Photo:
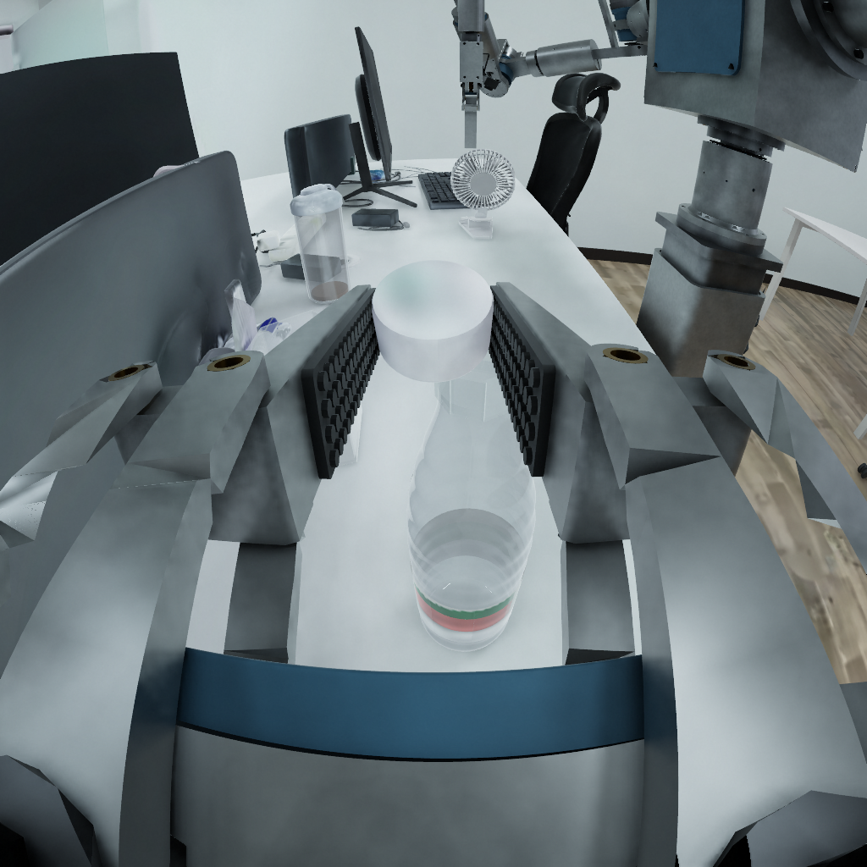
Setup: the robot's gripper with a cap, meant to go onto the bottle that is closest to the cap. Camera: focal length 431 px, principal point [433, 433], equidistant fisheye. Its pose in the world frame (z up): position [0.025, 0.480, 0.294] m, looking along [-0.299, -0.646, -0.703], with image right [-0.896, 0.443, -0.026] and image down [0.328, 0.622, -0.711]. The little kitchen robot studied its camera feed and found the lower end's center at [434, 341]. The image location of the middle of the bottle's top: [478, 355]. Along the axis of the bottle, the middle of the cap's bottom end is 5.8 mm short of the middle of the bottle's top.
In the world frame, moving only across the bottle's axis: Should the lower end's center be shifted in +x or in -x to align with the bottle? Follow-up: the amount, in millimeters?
-x, 12.3 mm

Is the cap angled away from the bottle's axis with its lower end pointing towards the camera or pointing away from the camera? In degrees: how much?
Away, 15.6 degrees

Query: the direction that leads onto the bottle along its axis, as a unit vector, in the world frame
[0.00, 0.00, -1.00]

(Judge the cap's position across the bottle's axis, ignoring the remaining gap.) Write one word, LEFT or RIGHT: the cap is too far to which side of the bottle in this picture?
LEFT

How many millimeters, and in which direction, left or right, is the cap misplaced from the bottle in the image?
13.5 mm, left

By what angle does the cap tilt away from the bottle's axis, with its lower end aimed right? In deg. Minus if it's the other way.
-0.6

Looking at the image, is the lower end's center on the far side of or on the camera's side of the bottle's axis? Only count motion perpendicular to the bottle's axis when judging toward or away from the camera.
Camera's side

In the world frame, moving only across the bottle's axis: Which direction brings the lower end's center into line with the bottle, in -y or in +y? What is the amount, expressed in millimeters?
+y, 5.7 mm

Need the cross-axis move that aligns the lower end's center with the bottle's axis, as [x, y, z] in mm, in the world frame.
[-12.3, 5.7, 0.0]

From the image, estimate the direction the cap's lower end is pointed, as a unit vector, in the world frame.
[-0.12, -0.24, -0.96]

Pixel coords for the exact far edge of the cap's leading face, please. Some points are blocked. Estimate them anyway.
[436, 304]

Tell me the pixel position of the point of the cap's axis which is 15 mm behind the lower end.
[432, 305]

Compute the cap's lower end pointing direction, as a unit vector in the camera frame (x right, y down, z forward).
[0.03, 0.50, 0.87]

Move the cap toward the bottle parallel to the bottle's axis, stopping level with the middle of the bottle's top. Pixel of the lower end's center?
[434, 356]

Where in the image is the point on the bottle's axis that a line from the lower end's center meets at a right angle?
[478, 339]
